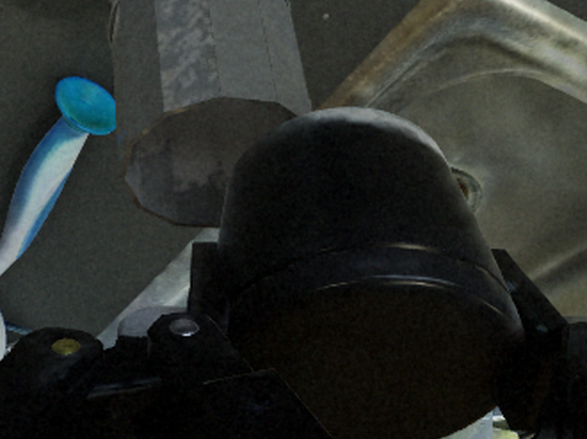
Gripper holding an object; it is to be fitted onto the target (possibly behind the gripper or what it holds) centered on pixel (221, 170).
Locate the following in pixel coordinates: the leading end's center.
(335, 195)
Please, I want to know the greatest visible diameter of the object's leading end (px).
225
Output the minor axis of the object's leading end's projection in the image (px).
162
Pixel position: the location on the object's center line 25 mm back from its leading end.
(345, 277)
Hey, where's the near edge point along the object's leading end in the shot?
(327, 105)
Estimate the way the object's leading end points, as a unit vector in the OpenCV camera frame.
[0.01, -0.77, 0.64]
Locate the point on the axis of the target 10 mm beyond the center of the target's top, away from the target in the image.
(226, 203)
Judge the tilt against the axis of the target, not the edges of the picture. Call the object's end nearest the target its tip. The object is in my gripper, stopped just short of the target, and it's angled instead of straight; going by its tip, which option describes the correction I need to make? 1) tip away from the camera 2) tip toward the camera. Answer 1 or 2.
2
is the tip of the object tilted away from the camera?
yes
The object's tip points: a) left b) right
b
